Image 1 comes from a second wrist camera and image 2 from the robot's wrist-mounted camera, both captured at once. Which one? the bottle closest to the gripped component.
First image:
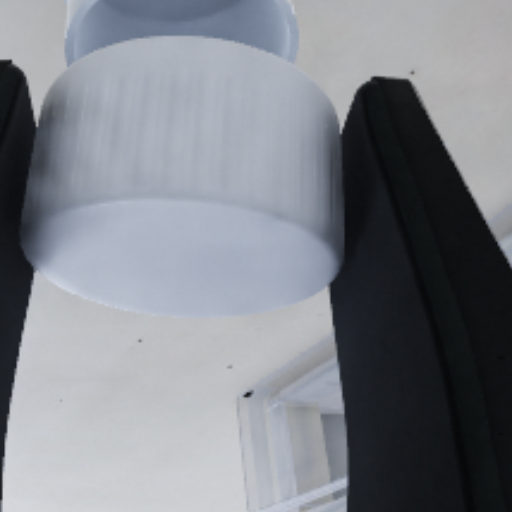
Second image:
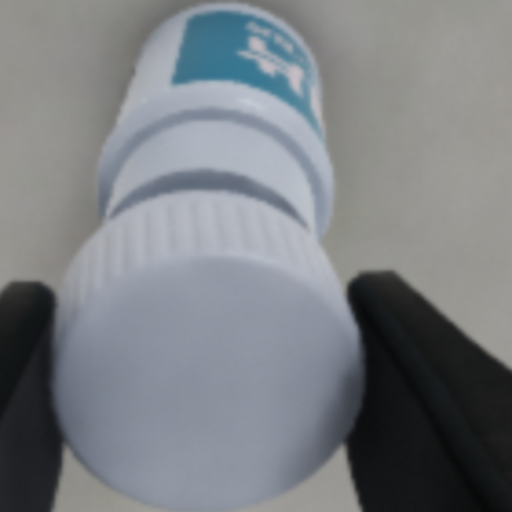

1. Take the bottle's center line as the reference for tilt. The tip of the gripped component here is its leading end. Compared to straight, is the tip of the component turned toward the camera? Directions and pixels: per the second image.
No
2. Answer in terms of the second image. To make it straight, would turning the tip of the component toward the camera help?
Yes
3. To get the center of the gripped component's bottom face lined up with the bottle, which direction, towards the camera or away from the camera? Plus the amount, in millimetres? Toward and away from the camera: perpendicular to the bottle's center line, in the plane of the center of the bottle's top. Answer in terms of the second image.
away, 0.4 mm
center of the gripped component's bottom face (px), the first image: (189, 129)
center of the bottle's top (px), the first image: (182, 52)
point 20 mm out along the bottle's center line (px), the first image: (194, 176)
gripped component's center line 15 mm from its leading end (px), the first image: (181, 244)
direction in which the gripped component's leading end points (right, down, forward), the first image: [0.04, -0.84, 0.54]
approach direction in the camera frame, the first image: [-0.09, -0.78, 0.62]
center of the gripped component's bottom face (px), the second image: (199, 319)
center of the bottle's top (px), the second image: (206, 269)
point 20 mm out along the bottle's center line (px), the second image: (196, 355)
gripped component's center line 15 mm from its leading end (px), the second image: (207, 381)
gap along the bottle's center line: 12.8 mm
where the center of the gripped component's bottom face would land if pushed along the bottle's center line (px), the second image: (205, 267)
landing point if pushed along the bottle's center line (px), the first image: (182, 54)
